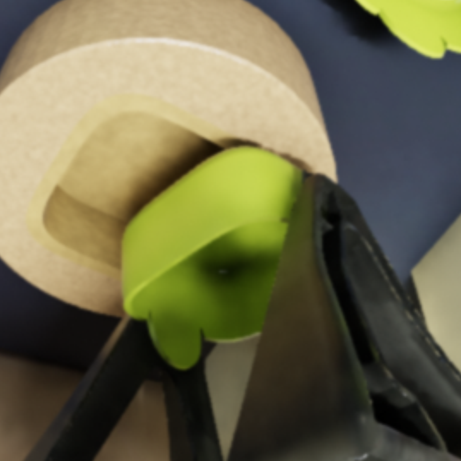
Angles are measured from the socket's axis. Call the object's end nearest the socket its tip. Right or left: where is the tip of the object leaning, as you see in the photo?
left

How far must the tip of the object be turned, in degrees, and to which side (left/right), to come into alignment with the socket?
7 degrees, right

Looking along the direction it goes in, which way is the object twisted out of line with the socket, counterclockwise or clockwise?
It's twisted 11° clockwise out of line.

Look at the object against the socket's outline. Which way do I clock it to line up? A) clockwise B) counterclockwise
B

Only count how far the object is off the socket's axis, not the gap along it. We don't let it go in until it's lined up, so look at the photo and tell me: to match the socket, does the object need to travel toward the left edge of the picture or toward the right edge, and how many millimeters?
Toward the left edge, 18.5 mm

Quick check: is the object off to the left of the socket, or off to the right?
It's off to the right.

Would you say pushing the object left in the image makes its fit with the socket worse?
No

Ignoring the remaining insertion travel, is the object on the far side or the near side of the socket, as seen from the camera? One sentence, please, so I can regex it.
It is on the near side.

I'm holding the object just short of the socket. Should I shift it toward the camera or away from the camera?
I should shift it away from the camera.

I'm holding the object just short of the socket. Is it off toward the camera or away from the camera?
It's off toward the camera.

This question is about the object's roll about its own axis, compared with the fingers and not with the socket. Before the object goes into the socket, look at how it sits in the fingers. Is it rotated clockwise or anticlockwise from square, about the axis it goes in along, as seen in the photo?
It's rotated clockwise from square.

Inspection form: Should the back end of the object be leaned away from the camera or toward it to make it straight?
The back end should be leaned 11° toward the camera.
